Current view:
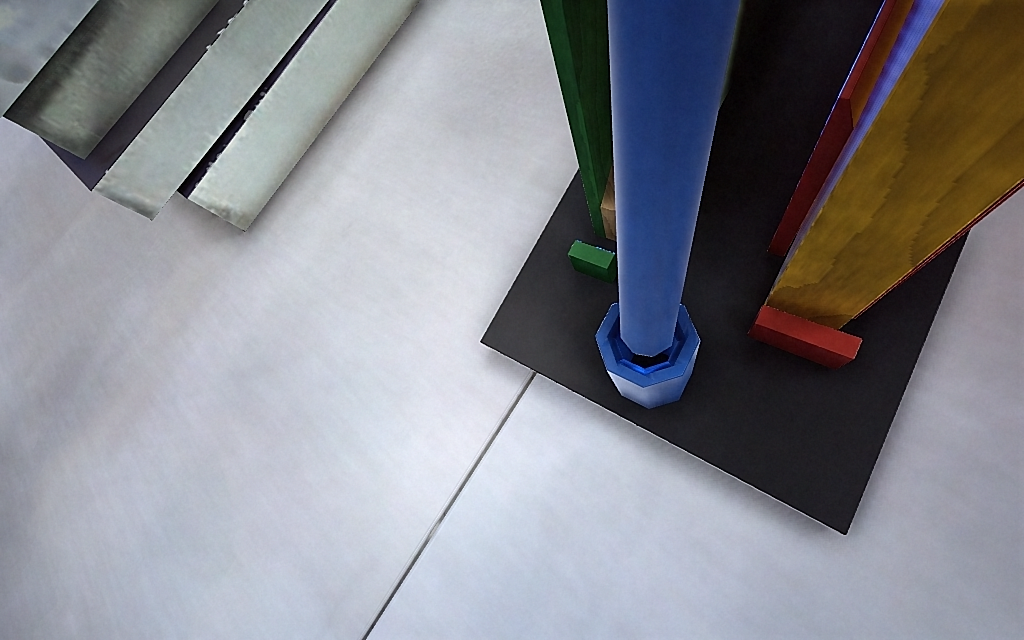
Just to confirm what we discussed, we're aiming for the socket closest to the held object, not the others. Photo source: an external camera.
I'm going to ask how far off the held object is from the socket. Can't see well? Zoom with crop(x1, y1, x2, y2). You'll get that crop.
crop(560, 230, 740, 410)
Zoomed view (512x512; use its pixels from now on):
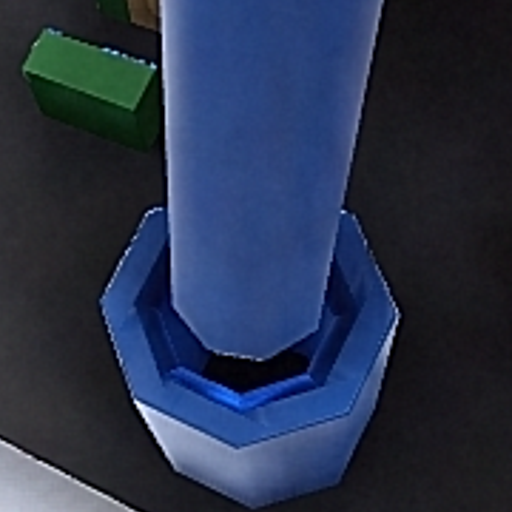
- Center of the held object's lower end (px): [246, 312]
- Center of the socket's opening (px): [242, 306]
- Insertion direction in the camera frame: [0.33, 0.32, 0.89]
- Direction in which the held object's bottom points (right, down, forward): [0.24, 0.48, 0.84]
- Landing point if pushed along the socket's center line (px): [247, 316]
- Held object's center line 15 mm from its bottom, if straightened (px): [235, 237]

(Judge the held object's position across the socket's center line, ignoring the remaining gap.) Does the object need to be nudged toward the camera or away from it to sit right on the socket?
Away from it

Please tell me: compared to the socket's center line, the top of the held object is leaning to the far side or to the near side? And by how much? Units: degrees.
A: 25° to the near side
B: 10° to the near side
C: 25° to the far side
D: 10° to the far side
D

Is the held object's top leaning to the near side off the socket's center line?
No

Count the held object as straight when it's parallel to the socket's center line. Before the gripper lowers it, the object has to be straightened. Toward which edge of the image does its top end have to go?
Left
